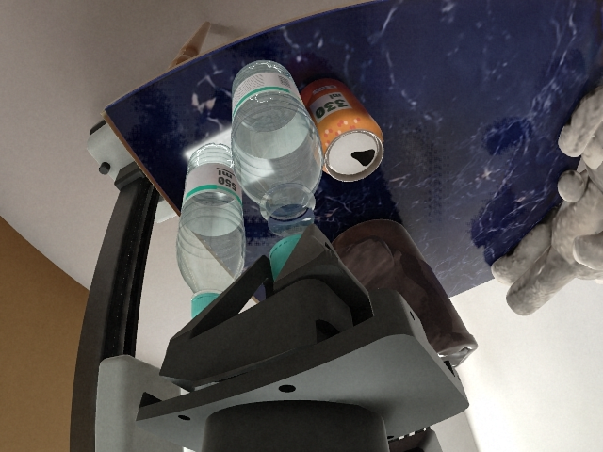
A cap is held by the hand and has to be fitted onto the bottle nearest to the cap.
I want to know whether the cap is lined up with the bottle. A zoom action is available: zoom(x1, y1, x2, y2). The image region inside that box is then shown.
zoom(230, 170, 350, 290)
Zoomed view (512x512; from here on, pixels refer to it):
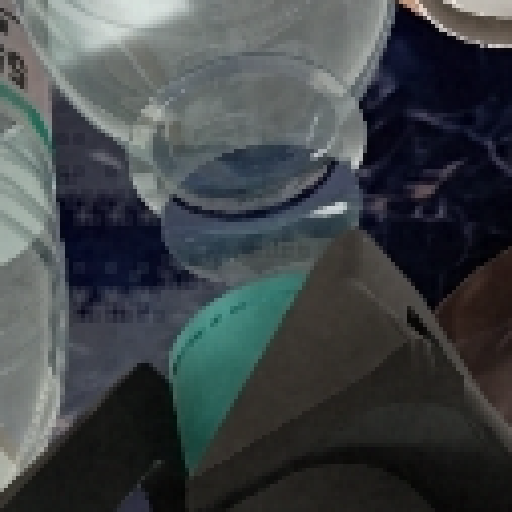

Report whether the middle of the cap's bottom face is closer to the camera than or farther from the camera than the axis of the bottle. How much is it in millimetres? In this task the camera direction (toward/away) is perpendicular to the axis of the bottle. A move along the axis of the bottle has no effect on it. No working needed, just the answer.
13.2 mm farther

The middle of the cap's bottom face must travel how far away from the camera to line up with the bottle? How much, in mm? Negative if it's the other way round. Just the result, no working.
-13.2

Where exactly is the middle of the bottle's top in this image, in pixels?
(248, 153)

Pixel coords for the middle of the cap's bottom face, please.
(289, 354)

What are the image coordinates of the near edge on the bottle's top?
(229, 62)

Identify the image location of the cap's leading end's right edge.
(408, 327)

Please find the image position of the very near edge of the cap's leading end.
(272, 275)

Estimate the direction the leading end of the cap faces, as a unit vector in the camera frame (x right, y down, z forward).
[-0.18, -0.71, 0.68]

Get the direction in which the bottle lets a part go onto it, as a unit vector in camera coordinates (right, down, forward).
[-0.18, -0.72, 0.67]

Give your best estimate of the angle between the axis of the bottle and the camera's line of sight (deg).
43.8

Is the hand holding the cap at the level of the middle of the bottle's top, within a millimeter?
No

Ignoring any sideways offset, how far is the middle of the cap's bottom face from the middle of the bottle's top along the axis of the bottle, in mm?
24.2 mm

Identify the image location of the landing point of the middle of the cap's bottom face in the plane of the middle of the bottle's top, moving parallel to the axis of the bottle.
(260, 220)
